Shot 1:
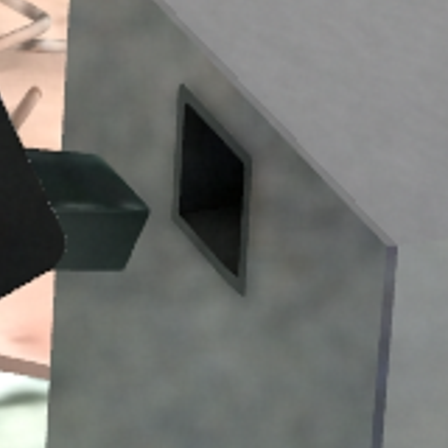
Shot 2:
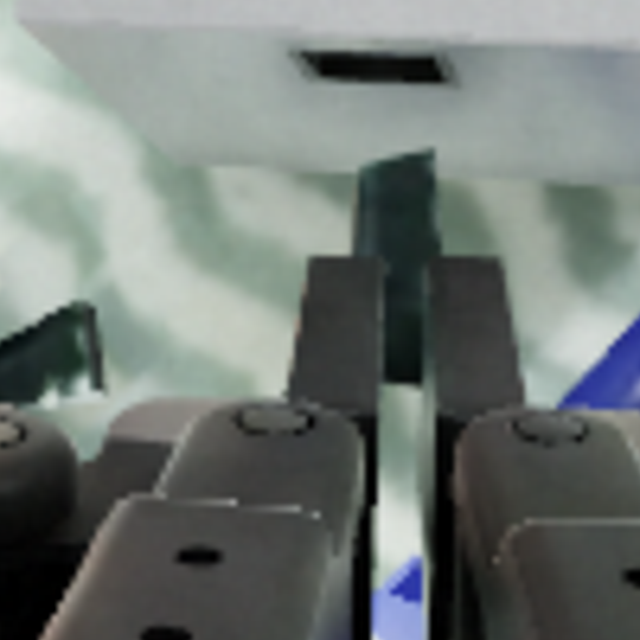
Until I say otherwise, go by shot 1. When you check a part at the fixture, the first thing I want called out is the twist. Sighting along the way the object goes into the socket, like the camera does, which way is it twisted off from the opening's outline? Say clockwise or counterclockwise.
clockwise
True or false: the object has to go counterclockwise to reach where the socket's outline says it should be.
True.
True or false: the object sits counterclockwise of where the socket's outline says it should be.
False.
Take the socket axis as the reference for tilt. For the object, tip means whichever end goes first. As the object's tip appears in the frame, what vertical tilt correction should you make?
Tip tilted up
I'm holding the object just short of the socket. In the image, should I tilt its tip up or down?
Up
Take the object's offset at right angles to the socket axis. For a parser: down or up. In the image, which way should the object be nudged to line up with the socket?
up
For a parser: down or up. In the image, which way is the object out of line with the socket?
down
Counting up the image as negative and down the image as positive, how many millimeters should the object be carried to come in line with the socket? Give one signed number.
-1.7 mm
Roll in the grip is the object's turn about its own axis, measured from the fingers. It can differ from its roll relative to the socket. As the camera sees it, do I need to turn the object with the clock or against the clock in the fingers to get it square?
against
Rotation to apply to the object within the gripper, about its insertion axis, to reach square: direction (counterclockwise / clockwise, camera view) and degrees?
counterclockwise, 7°
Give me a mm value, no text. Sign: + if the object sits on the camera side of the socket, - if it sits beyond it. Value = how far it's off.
3.2
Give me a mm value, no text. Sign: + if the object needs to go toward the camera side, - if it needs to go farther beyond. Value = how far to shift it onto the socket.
-3.2
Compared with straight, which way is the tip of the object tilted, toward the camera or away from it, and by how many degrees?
Away from the camera, 8°
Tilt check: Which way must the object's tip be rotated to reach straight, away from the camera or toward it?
The tip must be rotated 8° toward the camera.
